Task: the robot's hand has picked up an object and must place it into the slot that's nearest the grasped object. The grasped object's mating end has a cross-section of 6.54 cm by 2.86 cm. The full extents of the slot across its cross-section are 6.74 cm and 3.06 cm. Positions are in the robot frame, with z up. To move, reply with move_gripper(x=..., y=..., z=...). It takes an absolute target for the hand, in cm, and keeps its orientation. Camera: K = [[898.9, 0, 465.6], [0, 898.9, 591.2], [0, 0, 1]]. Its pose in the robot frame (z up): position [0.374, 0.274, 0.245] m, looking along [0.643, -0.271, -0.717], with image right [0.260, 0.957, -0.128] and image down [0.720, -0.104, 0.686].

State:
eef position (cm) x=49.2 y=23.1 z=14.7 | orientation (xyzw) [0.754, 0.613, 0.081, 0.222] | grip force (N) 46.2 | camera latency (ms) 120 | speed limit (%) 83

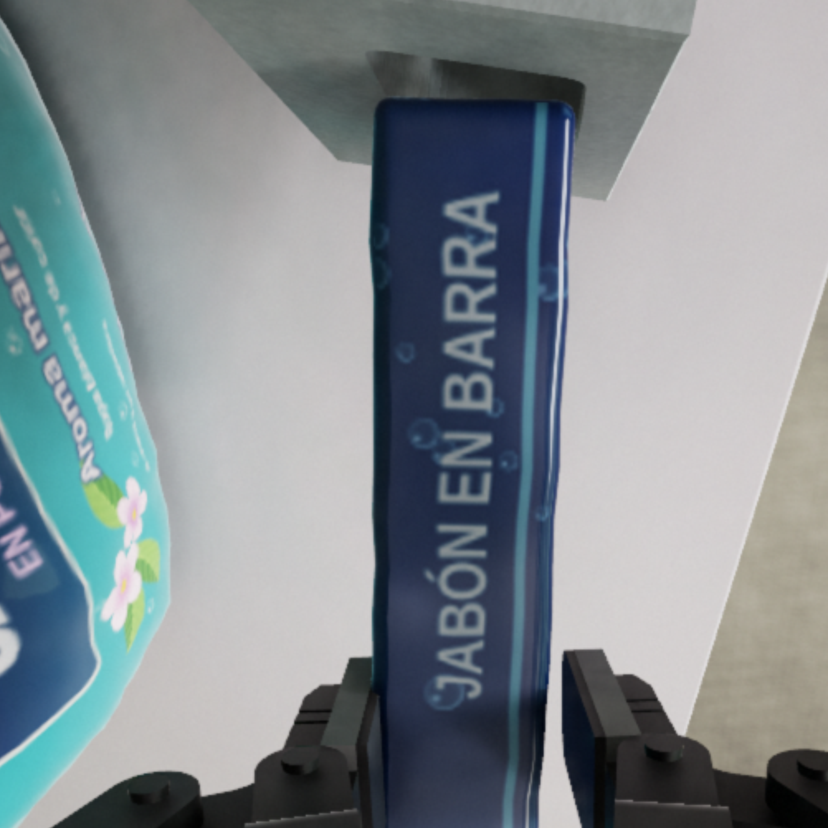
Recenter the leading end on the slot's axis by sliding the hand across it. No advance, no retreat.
move_gripper(x=49.3, y=23.3, z=14.6)
